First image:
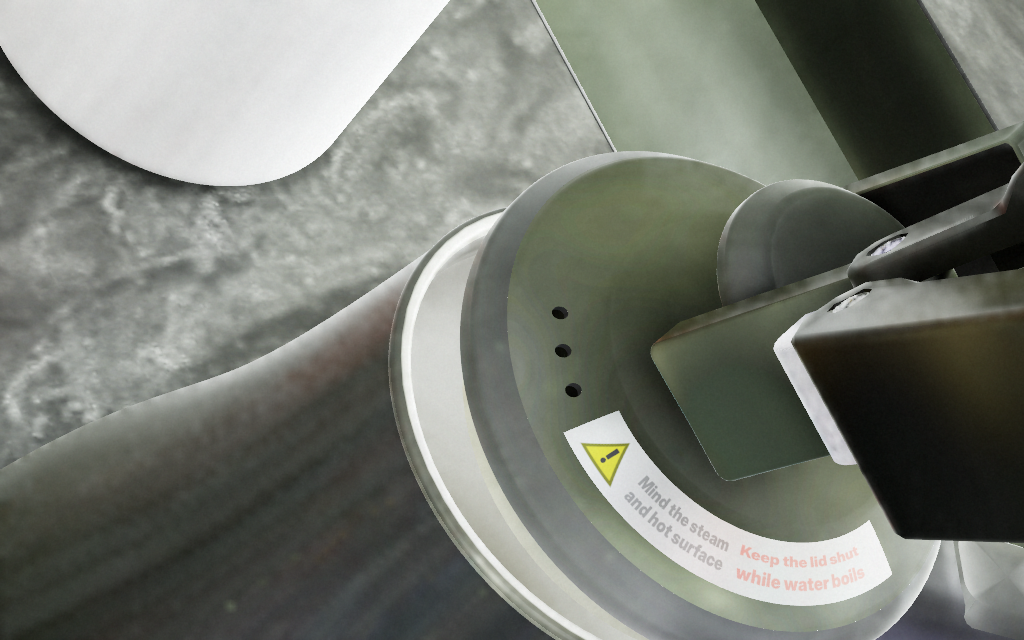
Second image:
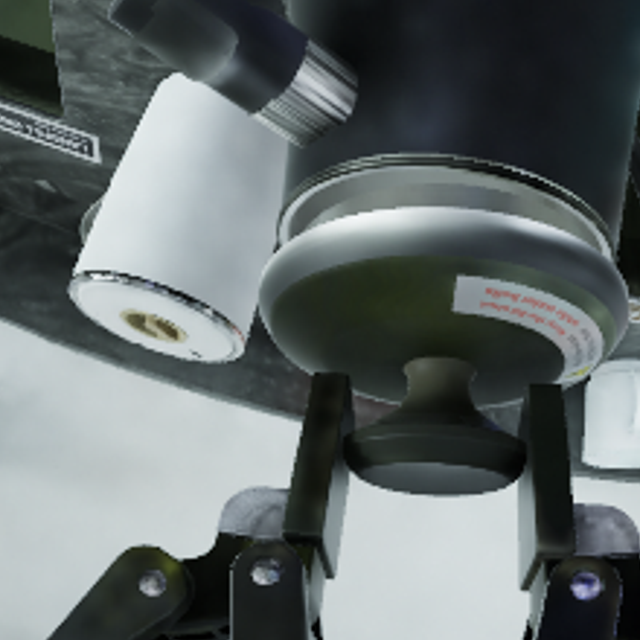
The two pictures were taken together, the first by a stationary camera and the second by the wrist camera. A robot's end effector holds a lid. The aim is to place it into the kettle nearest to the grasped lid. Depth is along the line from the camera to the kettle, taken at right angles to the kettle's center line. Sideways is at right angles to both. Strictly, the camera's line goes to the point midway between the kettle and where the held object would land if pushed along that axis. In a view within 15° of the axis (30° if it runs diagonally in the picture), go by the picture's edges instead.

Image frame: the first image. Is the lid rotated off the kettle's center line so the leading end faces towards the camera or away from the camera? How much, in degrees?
Away, 4°
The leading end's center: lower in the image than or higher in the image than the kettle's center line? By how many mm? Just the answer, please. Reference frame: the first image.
Lower, 3.6 mm
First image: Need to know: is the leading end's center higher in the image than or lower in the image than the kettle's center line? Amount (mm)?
Lower, 3.6 mm
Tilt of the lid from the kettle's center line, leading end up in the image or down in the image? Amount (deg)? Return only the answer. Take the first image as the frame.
Up, 3°
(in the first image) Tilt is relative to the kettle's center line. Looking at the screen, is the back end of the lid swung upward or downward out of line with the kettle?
downward
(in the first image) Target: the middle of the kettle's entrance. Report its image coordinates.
(636, 431)
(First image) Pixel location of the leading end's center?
(666, 438)
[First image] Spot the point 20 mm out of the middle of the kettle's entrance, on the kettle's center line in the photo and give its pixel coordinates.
(712, 362)
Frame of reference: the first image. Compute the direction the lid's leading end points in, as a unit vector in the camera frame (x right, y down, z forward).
[-0.50, 0.45, 0.74]
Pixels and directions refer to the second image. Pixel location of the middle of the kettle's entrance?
(443, 268)
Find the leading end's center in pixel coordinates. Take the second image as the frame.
(445, 276)
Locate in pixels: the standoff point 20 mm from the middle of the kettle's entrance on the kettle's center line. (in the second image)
(433, 345)
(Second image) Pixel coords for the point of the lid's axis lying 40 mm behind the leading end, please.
(436, 445)
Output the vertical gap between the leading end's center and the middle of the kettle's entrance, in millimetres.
4.1 mm
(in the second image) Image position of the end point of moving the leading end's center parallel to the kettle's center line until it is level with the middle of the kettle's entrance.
(447, 261)
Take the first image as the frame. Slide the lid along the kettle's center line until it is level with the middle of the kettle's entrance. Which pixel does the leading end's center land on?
(651, 452)
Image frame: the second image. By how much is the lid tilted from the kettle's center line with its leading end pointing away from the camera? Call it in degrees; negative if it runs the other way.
3
